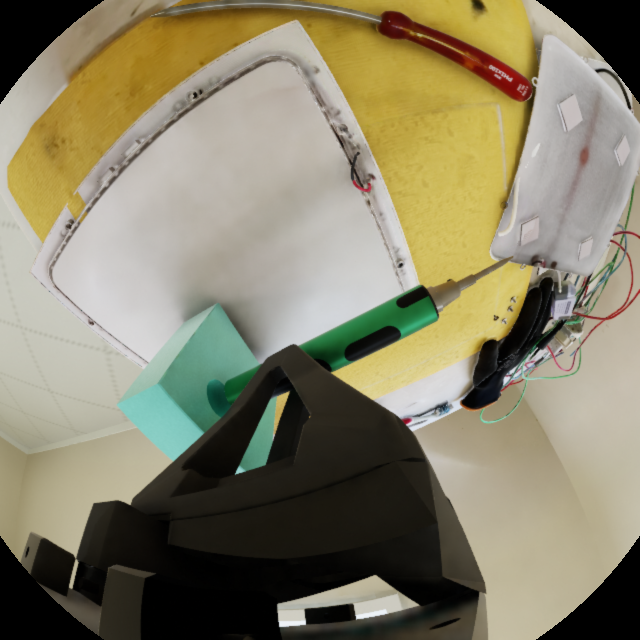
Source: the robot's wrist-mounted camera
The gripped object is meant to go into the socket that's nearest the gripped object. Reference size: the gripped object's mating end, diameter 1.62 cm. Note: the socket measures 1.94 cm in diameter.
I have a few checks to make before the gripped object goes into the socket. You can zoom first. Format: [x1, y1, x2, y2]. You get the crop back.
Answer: [170, 270, 360, 460]
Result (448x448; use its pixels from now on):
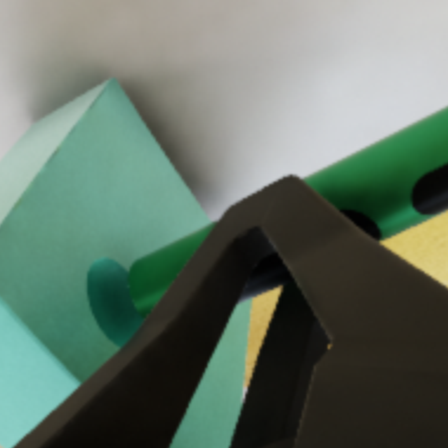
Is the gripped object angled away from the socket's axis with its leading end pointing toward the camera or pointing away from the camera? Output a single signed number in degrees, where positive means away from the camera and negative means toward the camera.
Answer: 6
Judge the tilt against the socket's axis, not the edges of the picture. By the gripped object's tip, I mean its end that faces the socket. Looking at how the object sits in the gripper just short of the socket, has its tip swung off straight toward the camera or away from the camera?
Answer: Its tip has swung 6° away from the camera.
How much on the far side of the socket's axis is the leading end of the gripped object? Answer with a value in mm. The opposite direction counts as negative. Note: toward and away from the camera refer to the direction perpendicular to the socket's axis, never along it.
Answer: 6
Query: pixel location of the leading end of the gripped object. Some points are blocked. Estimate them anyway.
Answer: x=153, y=295
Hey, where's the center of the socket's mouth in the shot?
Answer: x=118, y=303
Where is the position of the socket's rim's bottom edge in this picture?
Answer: x=138, y=348
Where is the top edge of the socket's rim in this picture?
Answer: x=100, y=258
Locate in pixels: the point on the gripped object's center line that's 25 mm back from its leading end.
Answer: x=252, y=251
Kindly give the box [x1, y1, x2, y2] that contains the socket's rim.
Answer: [86, 257, 148, 350]
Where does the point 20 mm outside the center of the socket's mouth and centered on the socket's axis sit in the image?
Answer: x=201, y=269
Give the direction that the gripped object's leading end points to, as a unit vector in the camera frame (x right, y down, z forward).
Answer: [-0.87, 0.45, 0.22]
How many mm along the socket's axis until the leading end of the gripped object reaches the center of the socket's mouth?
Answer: 5 mm
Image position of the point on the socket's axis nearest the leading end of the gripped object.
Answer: x=137, y=296
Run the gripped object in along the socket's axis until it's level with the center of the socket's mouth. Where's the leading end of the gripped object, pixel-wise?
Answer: x=135, y=302
